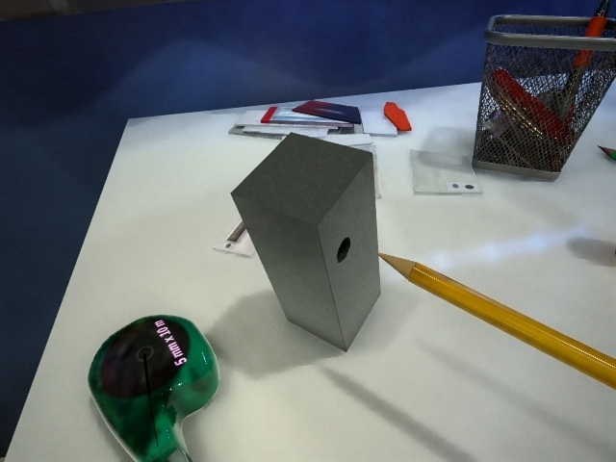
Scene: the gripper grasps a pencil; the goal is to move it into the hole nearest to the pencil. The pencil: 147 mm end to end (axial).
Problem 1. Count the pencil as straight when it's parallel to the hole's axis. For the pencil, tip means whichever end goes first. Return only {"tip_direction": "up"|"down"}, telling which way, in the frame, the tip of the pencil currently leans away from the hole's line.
{"tip_direction": "up"}
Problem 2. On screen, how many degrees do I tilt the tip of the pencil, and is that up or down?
5.8°, down
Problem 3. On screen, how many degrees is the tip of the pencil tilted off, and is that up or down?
5.8°, up
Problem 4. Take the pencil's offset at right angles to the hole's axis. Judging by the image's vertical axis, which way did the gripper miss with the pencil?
Up
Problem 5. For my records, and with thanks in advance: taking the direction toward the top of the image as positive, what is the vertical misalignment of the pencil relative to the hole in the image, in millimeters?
+3.4 mm
